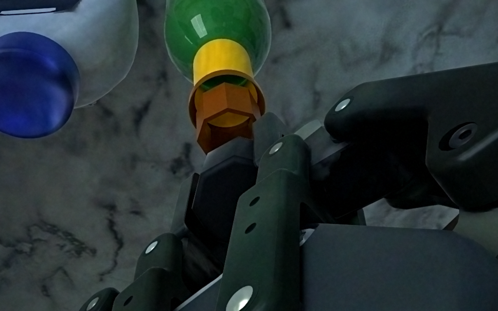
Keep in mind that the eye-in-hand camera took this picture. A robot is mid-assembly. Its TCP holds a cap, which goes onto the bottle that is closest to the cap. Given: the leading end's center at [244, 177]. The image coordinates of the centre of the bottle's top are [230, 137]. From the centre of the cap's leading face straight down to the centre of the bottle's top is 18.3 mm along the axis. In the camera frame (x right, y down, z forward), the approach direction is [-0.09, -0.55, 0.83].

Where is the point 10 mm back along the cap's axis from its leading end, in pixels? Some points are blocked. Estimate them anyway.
[243, 189]
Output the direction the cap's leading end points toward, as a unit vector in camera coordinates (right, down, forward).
[0.04, -0.30, 0.95]
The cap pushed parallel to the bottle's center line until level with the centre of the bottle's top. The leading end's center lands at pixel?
[240, 145]
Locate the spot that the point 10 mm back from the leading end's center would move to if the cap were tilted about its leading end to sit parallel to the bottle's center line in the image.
[247, 198]
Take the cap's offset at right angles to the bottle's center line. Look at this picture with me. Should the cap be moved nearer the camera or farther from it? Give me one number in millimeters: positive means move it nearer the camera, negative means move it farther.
+3.4 mm
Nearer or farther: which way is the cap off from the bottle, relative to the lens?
Farther
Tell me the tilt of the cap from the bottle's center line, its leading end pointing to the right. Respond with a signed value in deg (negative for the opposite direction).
5.7
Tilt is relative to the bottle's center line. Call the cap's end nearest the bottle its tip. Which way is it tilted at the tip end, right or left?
right
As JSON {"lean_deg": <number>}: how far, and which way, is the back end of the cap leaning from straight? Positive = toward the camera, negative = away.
{"lean_deg": 16.8}
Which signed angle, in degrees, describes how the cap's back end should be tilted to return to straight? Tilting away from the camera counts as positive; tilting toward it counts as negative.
+16.8°
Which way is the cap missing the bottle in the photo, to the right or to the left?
It's missing it to the right.
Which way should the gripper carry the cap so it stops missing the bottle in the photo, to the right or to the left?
It should carry it to the left.
